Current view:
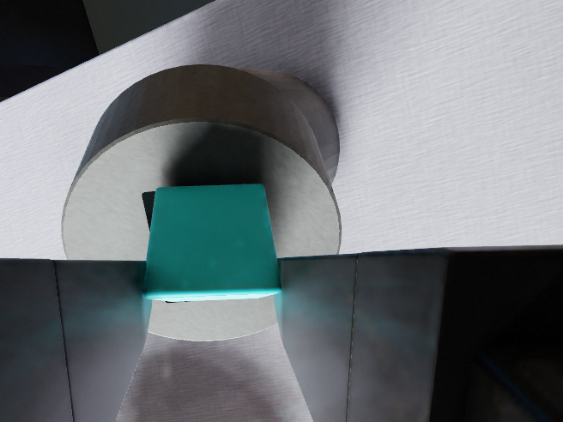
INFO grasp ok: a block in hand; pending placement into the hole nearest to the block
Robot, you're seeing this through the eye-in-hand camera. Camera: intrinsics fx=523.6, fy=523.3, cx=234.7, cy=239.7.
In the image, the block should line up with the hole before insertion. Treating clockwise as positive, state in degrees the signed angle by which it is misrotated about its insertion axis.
+4°
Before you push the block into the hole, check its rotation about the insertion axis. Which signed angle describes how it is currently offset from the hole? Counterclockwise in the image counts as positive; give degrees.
-4°
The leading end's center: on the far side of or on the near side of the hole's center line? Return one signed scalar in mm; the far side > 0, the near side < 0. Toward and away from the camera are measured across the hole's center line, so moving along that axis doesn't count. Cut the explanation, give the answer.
-3.9
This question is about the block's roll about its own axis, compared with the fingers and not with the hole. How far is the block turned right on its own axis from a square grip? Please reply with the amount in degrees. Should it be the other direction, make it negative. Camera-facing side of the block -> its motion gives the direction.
-1
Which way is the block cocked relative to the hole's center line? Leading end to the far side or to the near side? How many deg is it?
Near side, 1 degree
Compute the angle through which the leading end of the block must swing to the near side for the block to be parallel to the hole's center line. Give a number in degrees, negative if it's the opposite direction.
-1
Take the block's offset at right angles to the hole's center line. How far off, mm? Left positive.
-2.7 mm
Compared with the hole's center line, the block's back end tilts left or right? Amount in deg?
Right, 1 degree
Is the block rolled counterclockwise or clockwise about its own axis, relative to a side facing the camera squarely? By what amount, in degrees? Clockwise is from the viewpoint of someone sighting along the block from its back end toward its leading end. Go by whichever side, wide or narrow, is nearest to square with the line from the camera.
Counterclockwise, 1 degree
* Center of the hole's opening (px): [203, 248]
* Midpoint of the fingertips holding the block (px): [220, 276]
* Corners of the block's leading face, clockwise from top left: [155, 185], [264, 182], [260, 294], [168, 298]
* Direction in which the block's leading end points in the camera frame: [-0.05, -0.62, 0.79]
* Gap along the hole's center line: 3.2 mm
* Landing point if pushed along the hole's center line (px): [212, 238]
